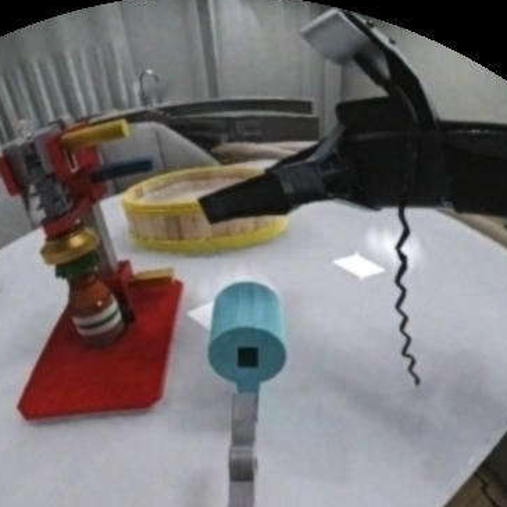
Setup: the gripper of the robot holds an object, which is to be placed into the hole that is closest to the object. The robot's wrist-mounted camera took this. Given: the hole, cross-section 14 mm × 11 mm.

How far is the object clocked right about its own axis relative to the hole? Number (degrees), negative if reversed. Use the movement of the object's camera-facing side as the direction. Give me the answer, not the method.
-6

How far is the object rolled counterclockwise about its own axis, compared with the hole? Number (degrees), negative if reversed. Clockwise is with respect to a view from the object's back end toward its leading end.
+6

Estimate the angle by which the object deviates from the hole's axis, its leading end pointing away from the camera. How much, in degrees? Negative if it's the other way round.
-9

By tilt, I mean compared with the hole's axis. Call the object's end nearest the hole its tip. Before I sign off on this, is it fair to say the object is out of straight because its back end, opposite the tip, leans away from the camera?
Yes

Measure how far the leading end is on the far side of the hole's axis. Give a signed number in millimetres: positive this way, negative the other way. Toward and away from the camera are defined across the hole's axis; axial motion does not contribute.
-1

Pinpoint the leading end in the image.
x=246, y=400

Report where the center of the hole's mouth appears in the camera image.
x=247, y=357

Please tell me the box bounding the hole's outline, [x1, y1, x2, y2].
[235, 347, 258, 367]

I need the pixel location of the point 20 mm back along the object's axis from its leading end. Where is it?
x=244, y=438

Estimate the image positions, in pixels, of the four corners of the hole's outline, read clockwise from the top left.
x=235, y=347, x=257, y=347, x=258, y=367, x=237, y=367

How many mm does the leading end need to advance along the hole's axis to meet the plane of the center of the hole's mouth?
31 mm

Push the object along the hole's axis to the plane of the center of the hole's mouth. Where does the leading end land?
x=246, y=356

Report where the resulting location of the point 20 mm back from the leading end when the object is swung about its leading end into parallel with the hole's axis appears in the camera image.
x=245, y=434

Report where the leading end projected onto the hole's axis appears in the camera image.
x=246, y=401

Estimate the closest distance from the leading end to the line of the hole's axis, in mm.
1
